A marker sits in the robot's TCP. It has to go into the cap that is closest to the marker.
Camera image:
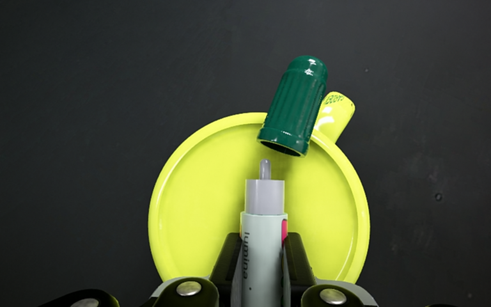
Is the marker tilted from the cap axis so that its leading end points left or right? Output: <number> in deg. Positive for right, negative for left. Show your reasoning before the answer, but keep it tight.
Leading end at [265, 158]
30 mm back along its center line: [263, 246]
If it were straight, that would be at [235, 240]
The difference has a component of 28.5 px right
At about 2.96 px/mm, that's 28.5 / 2.96 = 9.6 mm
Its back end leans asin(9.6 / 30) = 19° that way, so its leading end points left
Final answer: -19

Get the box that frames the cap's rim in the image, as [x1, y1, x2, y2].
[260, 141, 300, 156]

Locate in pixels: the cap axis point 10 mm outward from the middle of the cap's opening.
[270, 175]

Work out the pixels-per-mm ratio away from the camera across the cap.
0.4

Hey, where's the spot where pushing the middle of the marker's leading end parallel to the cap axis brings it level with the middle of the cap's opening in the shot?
[270, 145]
